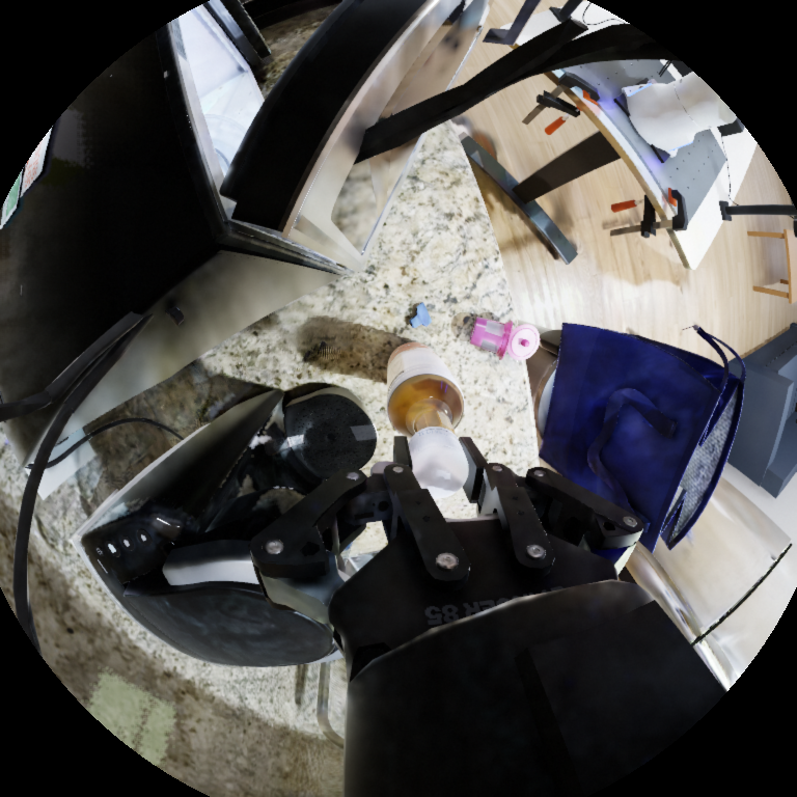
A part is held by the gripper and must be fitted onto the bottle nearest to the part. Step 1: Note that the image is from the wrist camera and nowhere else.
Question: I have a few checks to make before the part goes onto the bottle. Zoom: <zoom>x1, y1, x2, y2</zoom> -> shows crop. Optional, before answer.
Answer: <zoom>370, 340, 510, 480</zoom>
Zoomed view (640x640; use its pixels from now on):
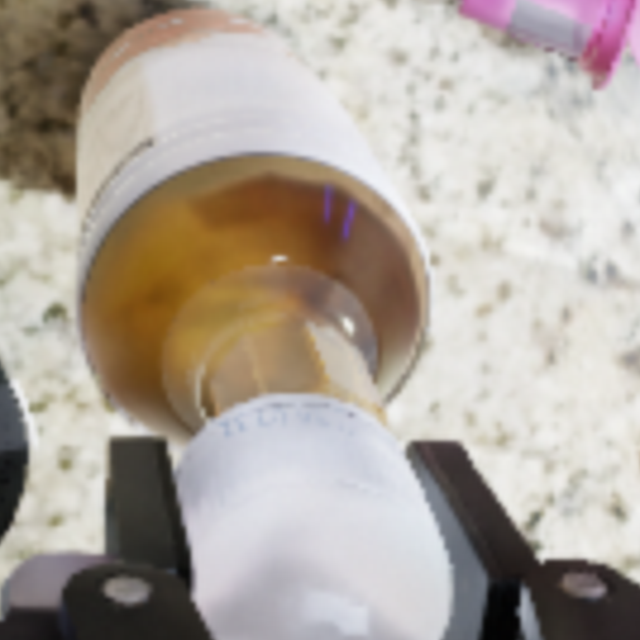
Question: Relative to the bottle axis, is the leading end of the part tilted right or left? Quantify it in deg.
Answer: 1 degree right
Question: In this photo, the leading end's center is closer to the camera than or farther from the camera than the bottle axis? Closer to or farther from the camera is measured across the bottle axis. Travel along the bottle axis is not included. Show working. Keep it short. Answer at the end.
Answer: Leading end at [291, 511], bottle at [311, 459]
Gap along the axis ≈ 34.9 mm
Pushed straight on, it lands at [258, 386]
Its miss has a component of 84.6 px closer to the camera
Scale that way ≈ 6.07 px/mm
Offset = 84.6 / 6.07 = 13.9 mm
=> closer
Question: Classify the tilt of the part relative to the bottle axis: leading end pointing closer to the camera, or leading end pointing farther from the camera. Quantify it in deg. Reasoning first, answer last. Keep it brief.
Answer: Leading end at [291, 511]
20 mm back along its center line: [307, 591]
If it were straight, that would be at [315, 605]
The difference has a component of 15.6 px closer to the camera
At about 7.5 px/mm, that's 15.6 / 7.5 = 2.1 mm
Its rear end leans asin(2.1 / 20) = 6° that way, so its leading end points farther from the camera
=> 6 degrees farther
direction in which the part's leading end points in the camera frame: [0.02, -0.26, 0.96]
